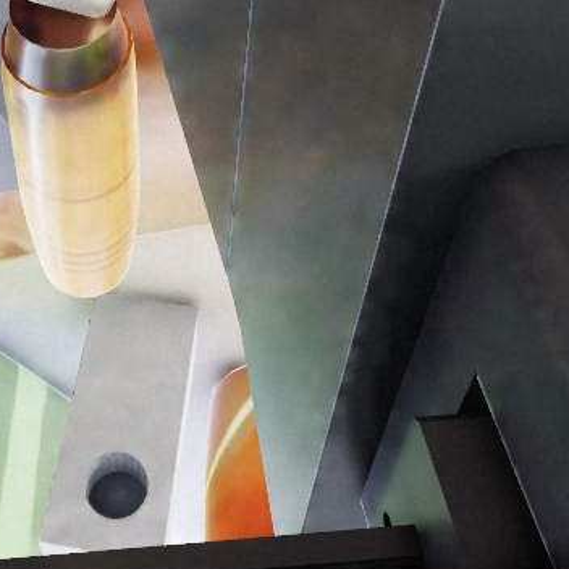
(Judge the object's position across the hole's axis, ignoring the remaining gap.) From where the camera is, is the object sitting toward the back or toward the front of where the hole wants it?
front
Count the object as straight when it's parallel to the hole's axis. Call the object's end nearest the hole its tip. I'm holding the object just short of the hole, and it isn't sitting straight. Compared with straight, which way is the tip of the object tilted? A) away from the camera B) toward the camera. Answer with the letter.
A
